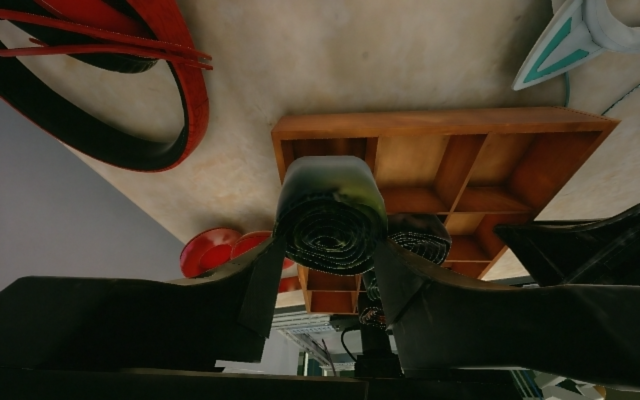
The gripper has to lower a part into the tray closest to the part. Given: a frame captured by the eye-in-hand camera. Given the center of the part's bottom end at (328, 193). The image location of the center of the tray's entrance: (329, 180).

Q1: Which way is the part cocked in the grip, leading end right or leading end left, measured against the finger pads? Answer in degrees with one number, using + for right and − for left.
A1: 1
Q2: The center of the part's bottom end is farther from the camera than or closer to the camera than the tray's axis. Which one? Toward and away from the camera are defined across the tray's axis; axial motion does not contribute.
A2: Farther
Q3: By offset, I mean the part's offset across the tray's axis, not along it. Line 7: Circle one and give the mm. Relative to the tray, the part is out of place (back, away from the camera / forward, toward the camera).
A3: Back, away from the camera, 11.3 mm
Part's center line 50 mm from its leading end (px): (327, 231)
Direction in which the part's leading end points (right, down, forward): [0.04, -0.61, 0.79]
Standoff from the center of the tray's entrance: 4.4 mm
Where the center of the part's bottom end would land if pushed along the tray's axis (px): (328, 190)
